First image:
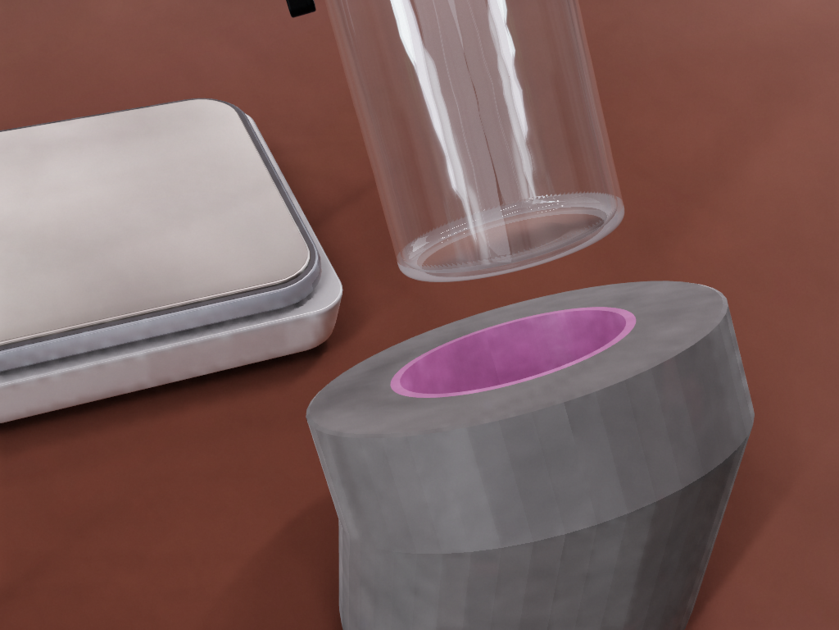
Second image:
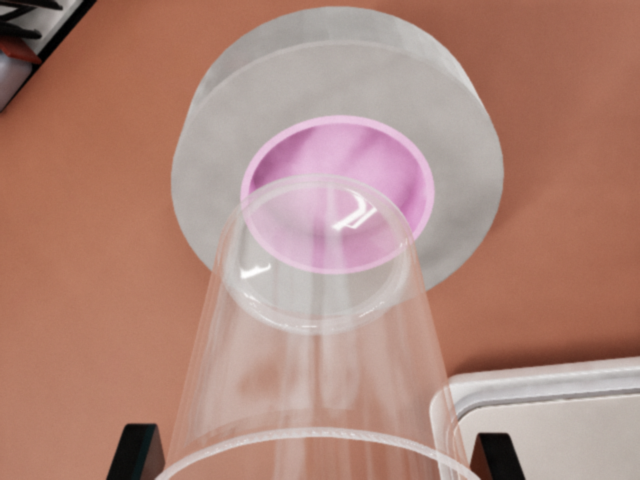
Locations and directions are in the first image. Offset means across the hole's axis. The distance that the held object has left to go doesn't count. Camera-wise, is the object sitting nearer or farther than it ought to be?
farther

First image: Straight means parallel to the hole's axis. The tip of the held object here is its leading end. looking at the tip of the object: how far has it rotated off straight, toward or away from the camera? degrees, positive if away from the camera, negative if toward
+4°

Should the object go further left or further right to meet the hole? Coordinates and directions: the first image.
left

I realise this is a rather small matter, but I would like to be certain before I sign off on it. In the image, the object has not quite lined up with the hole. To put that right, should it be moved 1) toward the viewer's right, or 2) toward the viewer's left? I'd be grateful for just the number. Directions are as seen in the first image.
2

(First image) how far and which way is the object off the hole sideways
8.3 mm right
